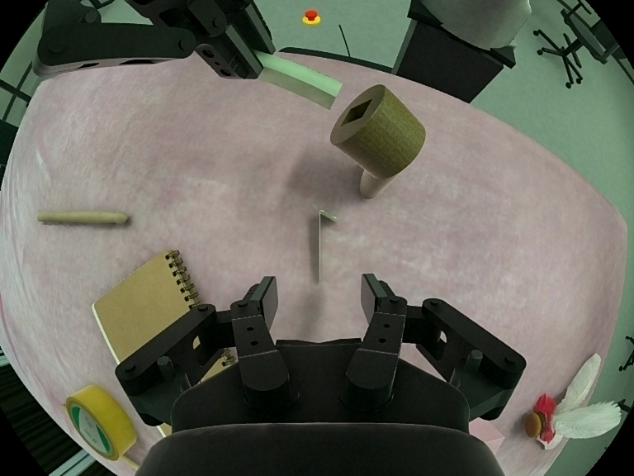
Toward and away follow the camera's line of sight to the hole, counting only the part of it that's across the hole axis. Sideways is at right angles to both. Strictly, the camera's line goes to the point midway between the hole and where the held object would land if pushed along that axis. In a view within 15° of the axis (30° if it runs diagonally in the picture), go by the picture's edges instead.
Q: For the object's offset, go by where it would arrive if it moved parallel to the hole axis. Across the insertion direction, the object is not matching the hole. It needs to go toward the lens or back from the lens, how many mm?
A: Back from the lens, 7 mm.

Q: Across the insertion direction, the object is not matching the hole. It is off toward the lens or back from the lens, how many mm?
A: Toward the lens, 7 mm.

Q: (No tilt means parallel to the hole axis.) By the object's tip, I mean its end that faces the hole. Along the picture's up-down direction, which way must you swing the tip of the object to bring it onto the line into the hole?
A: Downward

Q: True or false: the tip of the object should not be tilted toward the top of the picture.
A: True

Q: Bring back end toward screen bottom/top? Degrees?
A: Toward screen top, 14°

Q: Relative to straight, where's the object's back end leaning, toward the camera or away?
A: It's leaning away from the camera.
